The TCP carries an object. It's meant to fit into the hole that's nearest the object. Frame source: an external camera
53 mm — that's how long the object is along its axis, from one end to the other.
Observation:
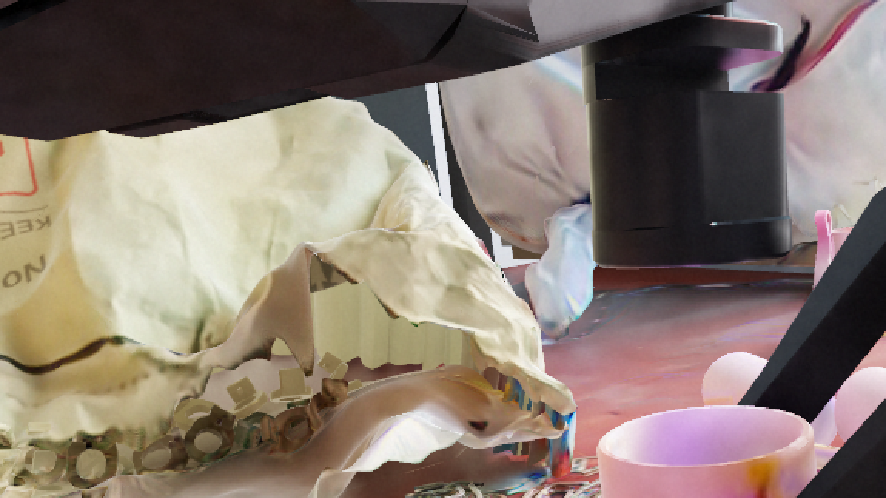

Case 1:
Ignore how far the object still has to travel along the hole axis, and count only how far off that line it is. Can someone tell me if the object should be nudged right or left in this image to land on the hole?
It should be nudged left.
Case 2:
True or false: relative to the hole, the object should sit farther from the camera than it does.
True
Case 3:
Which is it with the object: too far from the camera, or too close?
Too close to the camera, 2.1 mm.
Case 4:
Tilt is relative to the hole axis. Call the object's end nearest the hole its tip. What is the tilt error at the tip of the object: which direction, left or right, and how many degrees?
Left, 3°
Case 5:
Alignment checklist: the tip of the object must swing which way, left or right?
right
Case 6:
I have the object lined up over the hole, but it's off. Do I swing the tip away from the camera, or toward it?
Away from the camera.
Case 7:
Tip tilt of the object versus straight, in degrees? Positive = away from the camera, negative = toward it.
-4°
